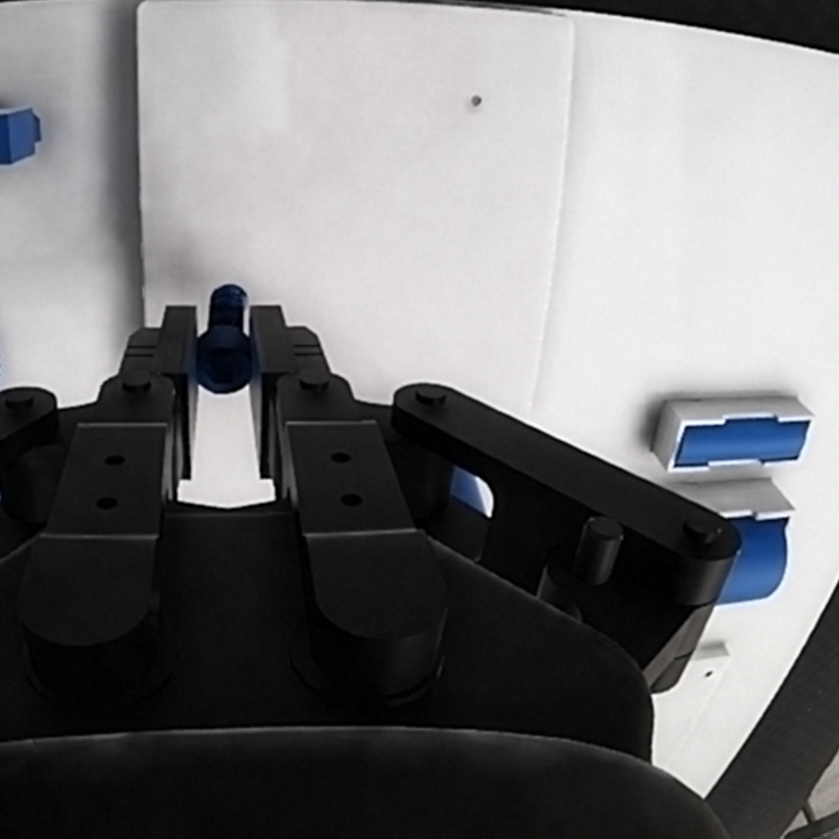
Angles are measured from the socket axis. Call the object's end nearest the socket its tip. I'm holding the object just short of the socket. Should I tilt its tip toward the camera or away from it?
Away from the camera.
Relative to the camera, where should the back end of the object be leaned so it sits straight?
Toward the camera
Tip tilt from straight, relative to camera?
9.9° toward the camera.
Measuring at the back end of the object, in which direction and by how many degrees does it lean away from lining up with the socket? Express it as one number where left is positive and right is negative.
-8.8°
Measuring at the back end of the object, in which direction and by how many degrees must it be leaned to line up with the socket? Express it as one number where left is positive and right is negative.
+8.8°
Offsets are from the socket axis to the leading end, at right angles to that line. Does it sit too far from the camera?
No.
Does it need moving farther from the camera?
Yes.
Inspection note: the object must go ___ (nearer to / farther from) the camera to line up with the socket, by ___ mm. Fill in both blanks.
Farther from, 4.4 mm
